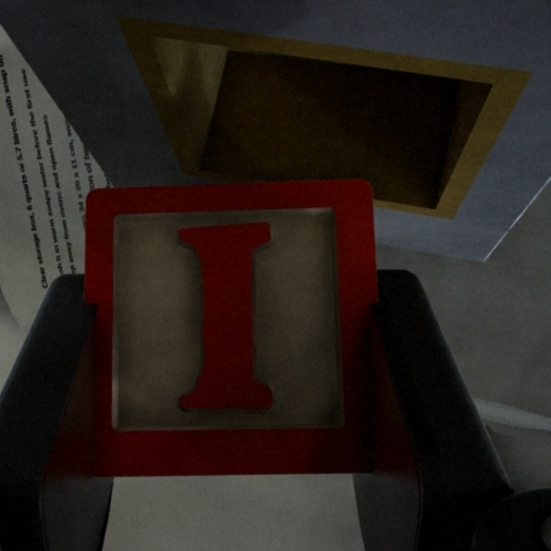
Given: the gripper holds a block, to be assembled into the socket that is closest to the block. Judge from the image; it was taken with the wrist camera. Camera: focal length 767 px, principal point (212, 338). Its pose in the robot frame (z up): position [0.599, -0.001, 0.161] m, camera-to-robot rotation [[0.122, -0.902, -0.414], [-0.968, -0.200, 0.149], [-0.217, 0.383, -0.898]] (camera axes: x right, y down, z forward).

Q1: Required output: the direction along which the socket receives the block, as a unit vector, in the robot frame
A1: [0.84, 0.00, -0.54]

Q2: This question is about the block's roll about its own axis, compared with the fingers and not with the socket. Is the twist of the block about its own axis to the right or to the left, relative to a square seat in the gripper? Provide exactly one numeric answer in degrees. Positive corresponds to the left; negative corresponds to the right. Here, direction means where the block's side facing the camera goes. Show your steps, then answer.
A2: Across its leading end, its midline runs from (112, 232) to (353, 224)
Square in the fingers, that would run from (112, 231) to (352, 225)
So it's rolled about 1° to the left
Answer: 1

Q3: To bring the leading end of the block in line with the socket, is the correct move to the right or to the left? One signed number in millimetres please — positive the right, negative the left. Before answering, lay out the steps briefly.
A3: Leading end at (231, 228), socket at (314, 136)
Gap along the axis ≈ 9.3 mm
Pushed straight in, it lands at (248, 157)
Its miss has a component of 59.9 px to the left
Scale that way ≈ 8.55 px/mm
Offset = 59.9 / 8.55 = 7.0 mm
Answer: 7.0

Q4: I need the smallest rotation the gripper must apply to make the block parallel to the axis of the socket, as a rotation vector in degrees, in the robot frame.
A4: [-7, 1, -12]

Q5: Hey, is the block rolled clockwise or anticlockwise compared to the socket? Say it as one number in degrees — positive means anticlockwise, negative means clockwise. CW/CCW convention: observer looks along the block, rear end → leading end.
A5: -4

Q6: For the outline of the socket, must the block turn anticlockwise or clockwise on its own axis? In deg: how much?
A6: anticlockwise, 4°

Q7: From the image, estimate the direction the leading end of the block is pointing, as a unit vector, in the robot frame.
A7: [0.82, 0.24, -0.52]

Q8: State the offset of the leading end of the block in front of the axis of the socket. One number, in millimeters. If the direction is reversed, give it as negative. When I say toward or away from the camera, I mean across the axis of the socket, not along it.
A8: -10.0

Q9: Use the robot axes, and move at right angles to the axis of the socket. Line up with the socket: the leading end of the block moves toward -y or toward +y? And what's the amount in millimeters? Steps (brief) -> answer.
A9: Move to the right ≈ 7.0 mm, along [-0.07, -0.99, -0.10]
Move away from the viewer ≈ -10.0 mm, along [-0.54, 0.12, -0.83]
y: 7.0 × -0.99 + -10.0 × 0.12 = -8.1 mm
Answer: -y, 8.1 mm

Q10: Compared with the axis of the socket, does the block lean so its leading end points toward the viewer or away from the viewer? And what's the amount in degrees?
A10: away, 1°

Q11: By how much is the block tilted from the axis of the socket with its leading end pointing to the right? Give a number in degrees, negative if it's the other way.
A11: -14

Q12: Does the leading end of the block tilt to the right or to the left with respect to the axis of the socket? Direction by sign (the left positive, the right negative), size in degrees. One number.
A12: 14

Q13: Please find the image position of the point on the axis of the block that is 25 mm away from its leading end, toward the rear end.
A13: (236, 434)

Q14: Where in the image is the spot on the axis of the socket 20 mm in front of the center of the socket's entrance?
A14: (276, 310)
